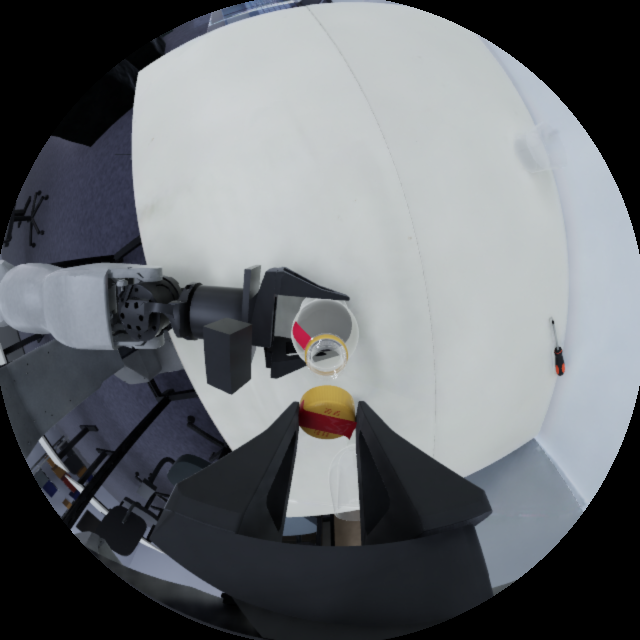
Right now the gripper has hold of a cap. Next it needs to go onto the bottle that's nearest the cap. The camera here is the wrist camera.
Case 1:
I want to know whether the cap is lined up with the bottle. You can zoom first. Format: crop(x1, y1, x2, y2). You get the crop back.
crop(260, 320, 380, 440)
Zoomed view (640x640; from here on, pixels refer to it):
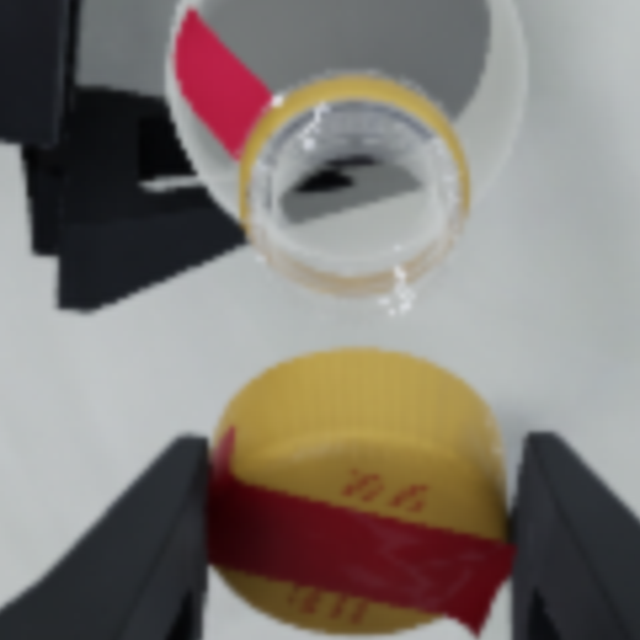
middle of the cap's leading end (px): (357, 459)
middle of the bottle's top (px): (357, 238)
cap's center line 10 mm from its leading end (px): (356, 530)
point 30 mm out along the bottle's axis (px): (362, 375)
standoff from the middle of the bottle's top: 33.3 mm
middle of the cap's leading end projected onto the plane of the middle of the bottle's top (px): (353, 297)

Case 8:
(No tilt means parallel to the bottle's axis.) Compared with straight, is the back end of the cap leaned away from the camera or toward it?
Away from the camera

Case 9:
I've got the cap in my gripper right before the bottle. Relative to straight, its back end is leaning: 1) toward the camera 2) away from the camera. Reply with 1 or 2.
2

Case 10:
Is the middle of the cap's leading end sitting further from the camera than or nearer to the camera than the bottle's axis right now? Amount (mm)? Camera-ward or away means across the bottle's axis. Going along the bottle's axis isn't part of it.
8.4 mm further

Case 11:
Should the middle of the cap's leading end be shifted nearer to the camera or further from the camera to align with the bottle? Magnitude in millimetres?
8.4 mm nearer

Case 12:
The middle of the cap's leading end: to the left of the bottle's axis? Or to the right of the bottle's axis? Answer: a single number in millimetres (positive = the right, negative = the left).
-0.7
